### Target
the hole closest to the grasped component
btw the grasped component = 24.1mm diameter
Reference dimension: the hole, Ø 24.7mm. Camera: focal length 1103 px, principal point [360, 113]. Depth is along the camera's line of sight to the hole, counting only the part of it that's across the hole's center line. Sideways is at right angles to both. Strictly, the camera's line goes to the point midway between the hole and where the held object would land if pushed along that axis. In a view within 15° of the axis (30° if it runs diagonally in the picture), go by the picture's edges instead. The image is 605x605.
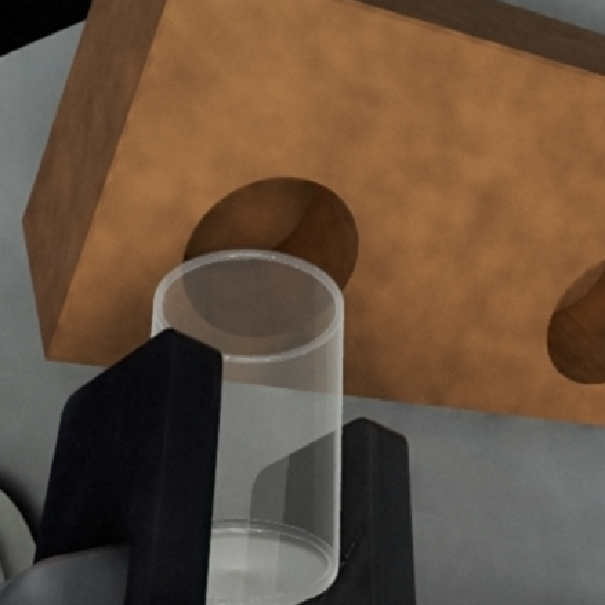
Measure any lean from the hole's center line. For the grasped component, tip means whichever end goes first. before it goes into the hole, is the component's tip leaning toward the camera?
yes

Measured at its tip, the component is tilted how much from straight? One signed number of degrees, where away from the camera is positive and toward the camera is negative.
-15°

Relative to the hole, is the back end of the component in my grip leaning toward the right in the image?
No

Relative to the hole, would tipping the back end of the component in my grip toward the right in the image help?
Yes
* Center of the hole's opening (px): [272, 259]
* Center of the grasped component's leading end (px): [249, 306]
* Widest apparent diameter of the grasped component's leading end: 189 px
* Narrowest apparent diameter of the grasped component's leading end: 109 px
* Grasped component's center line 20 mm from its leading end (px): [241, 451]
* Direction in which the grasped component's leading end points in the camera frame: [-0.03, -0.71, 0.70]
